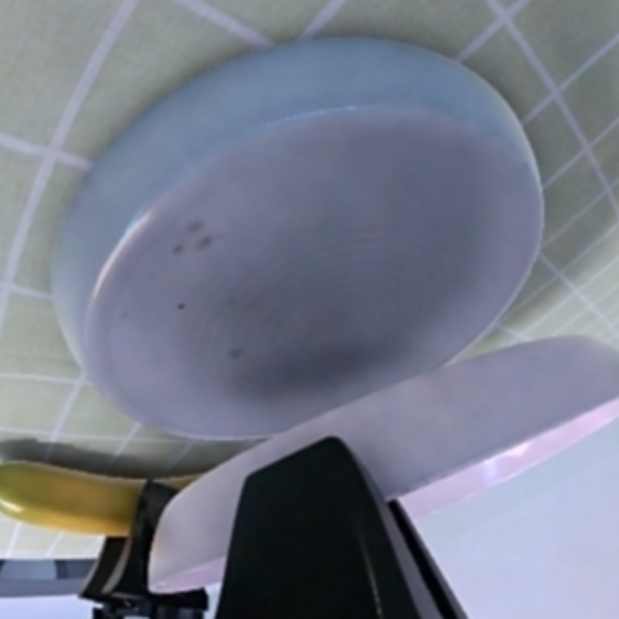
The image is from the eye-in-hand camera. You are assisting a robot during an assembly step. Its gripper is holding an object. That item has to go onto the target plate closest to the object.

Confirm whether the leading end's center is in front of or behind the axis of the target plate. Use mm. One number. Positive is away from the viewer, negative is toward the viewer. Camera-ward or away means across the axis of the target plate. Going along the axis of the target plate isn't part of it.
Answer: 29.8
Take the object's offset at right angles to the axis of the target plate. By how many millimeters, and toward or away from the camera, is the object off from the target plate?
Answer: 29.8 mm away from the camera.
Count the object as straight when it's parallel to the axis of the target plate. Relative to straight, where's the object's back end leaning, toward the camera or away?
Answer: It's leaning away from the camera.
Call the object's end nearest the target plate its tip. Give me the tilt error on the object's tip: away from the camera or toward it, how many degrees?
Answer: Toward the camera, 4°
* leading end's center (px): (391, 457)
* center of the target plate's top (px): (336, 331)
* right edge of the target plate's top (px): (542, 244)
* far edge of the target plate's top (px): (370, 410)
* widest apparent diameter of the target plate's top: 485 px
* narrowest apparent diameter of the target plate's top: 292 px
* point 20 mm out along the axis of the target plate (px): (357, 380)
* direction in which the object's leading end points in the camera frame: [-0.34, -0.84, 0.42]
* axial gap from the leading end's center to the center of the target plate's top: 40.3 mm
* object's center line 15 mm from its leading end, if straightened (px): (407, 494)
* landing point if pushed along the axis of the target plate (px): (352, 367)
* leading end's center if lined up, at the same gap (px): (381, 435)
